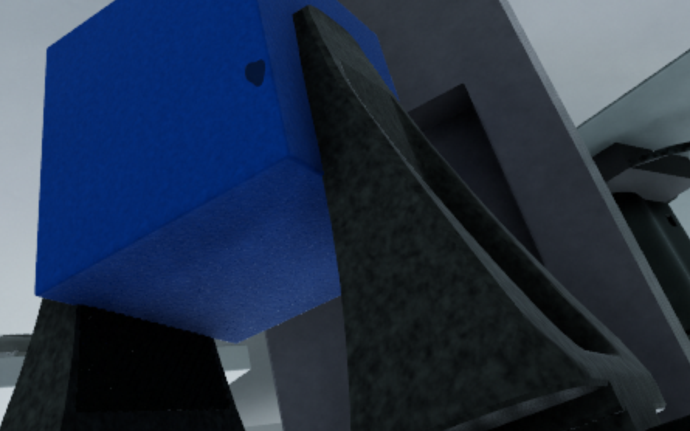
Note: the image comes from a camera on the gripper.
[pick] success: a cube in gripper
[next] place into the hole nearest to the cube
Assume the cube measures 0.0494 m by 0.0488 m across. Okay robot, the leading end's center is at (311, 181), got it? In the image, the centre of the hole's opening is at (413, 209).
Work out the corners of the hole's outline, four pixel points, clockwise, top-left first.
(310, 163), (463, 82), (545, 267), (359, 347)
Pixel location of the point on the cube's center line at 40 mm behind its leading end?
(181, 111)
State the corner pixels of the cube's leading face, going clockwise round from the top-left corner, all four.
(210, 134), (378, 35), (451, 246), (237, 345)
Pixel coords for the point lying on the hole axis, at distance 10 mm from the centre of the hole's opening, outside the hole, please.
(396, 199)
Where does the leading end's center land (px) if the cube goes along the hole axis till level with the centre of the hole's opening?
(403, 226)
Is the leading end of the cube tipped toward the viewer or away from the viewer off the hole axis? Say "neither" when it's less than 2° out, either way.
Toward
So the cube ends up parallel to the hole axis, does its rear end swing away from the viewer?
No
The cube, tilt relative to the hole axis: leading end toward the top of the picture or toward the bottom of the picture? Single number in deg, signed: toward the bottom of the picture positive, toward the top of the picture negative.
1
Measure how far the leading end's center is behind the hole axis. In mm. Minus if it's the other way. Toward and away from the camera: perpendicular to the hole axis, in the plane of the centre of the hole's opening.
0.6
